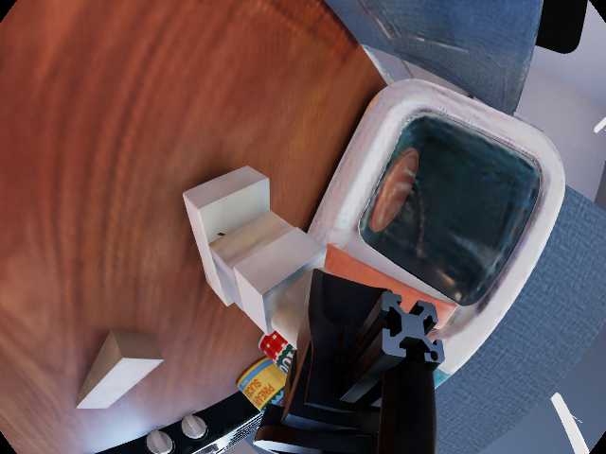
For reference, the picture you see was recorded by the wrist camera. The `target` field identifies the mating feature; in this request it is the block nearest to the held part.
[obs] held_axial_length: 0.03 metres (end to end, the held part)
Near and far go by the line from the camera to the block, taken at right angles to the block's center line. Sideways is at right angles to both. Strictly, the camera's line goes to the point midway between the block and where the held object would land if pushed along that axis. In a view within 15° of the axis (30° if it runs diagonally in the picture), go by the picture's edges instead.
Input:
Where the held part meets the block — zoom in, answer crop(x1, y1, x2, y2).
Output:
crop(190, 220, 340, 370)
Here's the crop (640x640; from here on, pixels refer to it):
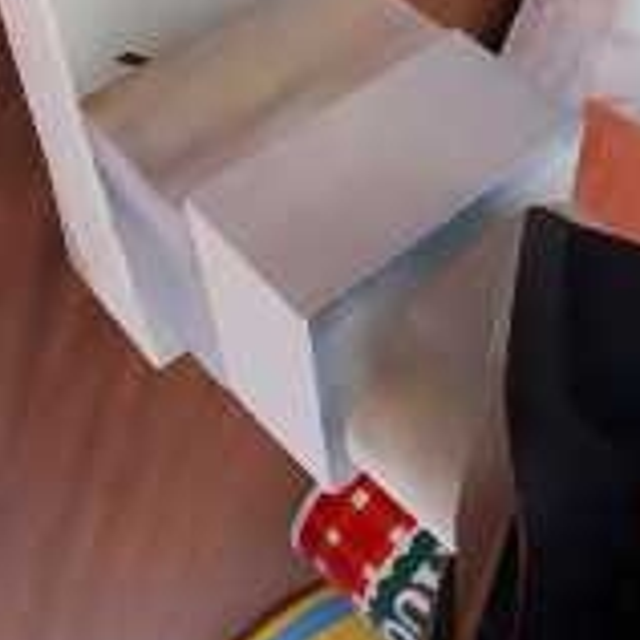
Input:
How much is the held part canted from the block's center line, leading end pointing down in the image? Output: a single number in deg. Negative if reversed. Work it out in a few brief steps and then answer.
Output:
Leading end at [470, 337]
10 mm back along its center line: [556, 408]
If it were straight, that would be at [554, 410]
The difference has a component of 2.0 px up in the image
At about 11.86 px/mm, that's 2.0 / 11.86 = 0.2 mm
Its tail end leans asin(0.2 / 10) = 1° that way, so its leading end points down in the image
So: 1
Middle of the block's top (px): [453, 323]
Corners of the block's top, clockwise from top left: [307, 323], [590, 115], [549, 321], [331, 500]
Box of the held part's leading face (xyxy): [344, 198, 580, 464]
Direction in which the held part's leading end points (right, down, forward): [-0.72, -0.49, 0.49]
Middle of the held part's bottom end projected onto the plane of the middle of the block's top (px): [460, 329]
